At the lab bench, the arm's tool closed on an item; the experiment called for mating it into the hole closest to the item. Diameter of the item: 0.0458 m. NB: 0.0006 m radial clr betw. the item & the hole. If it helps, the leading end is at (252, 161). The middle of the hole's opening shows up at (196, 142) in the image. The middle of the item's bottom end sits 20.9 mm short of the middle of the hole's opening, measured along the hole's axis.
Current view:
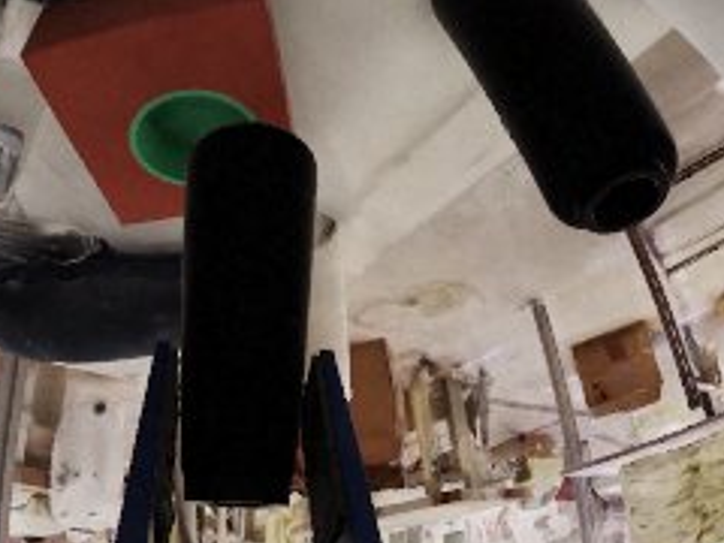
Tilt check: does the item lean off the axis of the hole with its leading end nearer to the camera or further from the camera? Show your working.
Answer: Leading end at (252, 161)
50 mm back along its center line: (246, 289)
If it were straight, that would be at (256, 282)
The difference has a component of 7.2 px further from the camera
At about 1.74 px/mm, that's 7.2 / 1.74 = 4.1 mm
Its back end leans asin(4.1 / 50) = 5° that way, so its leading end points nearer to the camera
Final answer: nearer
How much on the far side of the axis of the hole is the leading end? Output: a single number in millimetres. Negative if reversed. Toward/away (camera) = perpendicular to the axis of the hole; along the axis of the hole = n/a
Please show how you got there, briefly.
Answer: Leading end at (252, 161), hole at (196, 142)
Gap along the axis ≈ 20.9 mm
Pushed straight in, it lands at (250, 122)
Its miss has a component of 19.9 px nearer to the camera
Scale that way ≈ 1.9 px/mm
Offset = 19.9 / 1.9 = 10.5 mm
Final answer: -10.5
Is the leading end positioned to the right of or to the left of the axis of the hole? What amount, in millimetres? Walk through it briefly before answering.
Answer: Leading end at (252, 161), hole at (196, 142)
Gap along the axis ≈ 20.9 mm
Pushed straight in, it lands at (250, 122)
Its miss has a component of 54.0 px to the right
Scale that way ≈ 2.61 px/mm
Offset = 54.0 / 2.61 = 20.7 mm
Final answer: right, 20.7 mm
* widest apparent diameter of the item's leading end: 123 px
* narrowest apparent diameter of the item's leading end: 78 px
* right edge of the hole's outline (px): (257, 142)
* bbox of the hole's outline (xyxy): [136, 95, 256, 182]
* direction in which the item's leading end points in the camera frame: [0.04, -0.89, 0.45]
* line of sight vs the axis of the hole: 44°
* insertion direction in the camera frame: [-0.02, -0.85, 0.52]
